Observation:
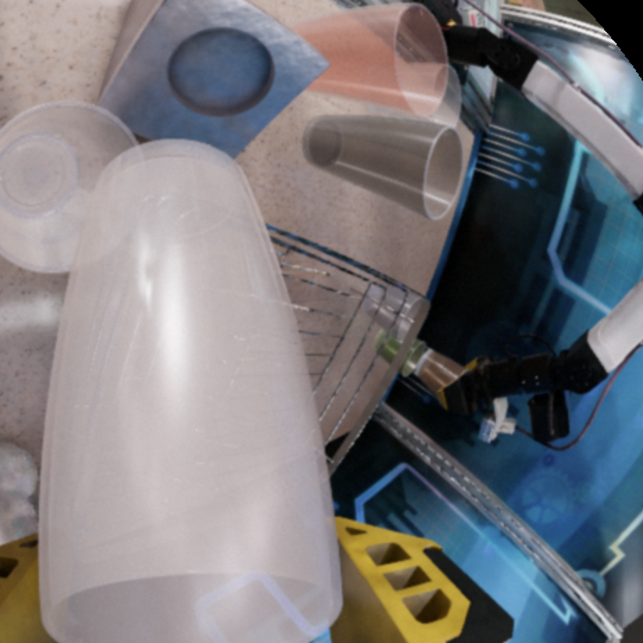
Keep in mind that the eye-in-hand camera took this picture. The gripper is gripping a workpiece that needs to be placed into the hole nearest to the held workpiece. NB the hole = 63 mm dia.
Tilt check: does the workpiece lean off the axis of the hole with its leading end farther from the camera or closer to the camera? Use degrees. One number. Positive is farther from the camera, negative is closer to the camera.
-4
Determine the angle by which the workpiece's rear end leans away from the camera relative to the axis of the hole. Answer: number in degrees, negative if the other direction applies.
4
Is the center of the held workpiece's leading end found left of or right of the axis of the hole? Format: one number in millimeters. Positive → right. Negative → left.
-30
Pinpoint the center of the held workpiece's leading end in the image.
[171, 196]
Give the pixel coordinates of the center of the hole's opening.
[221, 74]
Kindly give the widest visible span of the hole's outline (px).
109
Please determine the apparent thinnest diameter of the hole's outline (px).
89
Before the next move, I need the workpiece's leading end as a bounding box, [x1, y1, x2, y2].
[95, 137, 248, 240]
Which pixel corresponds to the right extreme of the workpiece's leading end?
[248, 187]
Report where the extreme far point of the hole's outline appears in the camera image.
[225, 116]
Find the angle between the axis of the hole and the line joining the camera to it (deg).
24
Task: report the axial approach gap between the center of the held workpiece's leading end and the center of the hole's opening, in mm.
108
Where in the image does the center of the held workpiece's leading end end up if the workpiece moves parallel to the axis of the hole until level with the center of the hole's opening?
[169, 81]
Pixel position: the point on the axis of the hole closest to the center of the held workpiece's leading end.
[250, 185]
